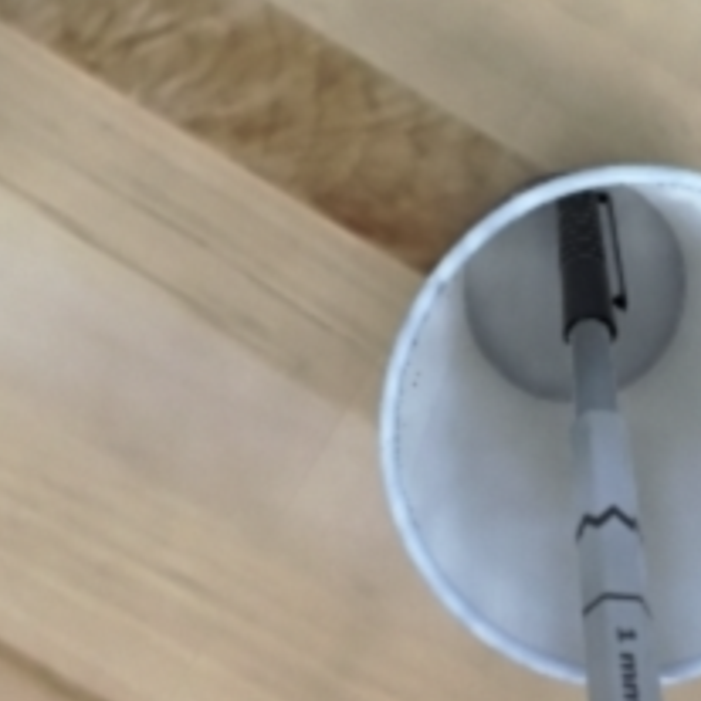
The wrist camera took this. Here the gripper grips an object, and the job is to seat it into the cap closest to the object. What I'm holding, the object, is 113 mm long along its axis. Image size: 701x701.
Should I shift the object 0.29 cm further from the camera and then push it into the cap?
No. Swing the object's back end 7° further from the camera, pivoting on its leading end. Then make that move, and push it straight in.

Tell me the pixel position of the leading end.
(589, 335)

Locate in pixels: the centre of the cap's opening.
(590, 334)

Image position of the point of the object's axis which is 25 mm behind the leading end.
(598, 423)

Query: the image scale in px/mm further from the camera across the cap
3.1

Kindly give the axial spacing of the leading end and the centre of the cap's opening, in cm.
0.26

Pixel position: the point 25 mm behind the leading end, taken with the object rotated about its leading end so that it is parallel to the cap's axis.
(599, 433)

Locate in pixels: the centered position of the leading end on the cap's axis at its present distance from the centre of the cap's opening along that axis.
(591, 343)

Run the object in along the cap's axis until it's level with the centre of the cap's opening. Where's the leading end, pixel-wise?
(588, 326)
